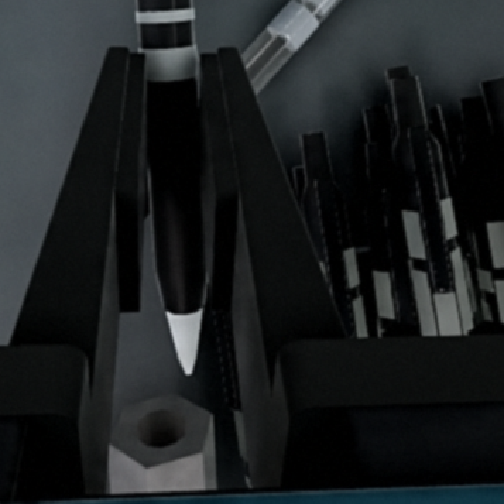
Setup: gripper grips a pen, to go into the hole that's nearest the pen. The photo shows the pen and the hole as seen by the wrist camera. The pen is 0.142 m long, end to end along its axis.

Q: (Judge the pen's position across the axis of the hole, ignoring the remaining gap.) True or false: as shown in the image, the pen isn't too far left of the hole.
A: True
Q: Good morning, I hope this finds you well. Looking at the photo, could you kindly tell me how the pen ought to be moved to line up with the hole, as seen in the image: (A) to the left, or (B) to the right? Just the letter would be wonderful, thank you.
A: A
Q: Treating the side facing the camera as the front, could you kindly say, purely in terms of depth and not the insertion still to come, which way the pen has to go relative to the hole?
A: Toward the back
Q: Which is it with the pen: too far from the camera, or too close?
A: Too close to the camera, 7.2 mm.
